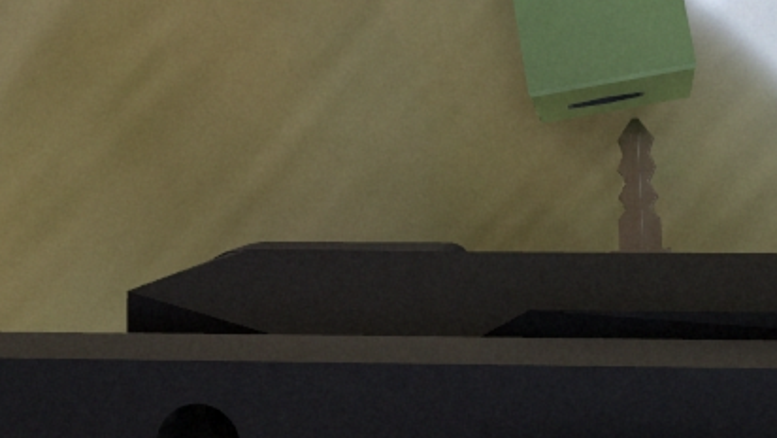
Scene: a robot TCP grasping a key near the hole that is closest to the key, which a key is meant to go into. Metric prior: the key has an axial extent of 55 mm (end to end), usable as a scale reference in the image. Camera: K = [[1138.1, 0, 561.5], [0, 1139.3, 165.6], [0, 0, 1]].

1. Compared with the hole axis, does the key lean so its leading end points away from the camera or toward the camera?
Away
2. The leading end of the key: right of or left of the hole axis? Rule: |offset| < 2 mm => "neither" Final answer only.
Right
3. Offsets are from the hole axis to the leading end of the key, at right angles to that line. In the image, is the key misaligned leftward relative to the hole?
No
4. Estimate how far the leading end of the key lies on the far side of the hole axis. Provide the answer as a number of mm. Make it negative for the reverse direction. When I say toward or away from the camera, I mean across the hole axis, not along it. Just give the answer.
2.8
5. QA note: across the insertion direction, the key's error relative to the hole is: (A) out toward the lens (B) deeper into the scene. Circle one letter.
B
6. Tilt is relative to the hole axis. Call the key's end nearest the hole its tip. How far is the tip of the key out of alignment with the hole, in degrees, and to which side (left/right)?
7 degrees, right
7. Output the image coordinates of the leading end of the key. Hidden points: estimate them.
[634, 118]
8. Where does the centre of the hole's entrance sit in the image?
[605, 100]
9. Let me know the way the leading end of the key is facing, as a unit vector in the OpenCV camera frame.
[-0.03, -0.96, 0.28]
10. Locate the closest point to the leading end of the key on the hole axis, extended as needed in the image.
[609, 119]
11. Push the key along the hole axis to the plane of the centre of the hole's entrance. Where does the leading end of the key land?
[631, 100]
